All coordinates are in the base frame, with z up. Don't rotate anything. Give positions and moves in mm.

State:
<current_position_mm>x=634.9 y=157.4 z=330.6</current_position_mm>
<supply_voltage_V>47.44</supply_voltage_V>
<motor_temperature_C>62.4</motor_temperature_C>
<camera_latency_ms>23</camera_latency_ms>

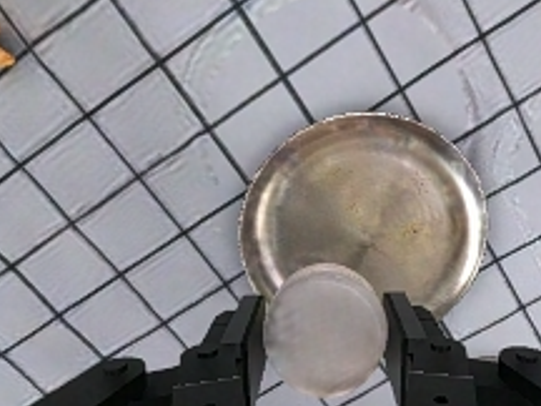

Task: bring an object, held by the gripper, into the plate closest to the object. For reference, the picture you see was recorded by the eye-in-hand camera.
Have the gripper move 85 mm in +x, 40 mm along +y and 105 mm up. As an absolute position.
x=719.9 y=197.4 z=435.6
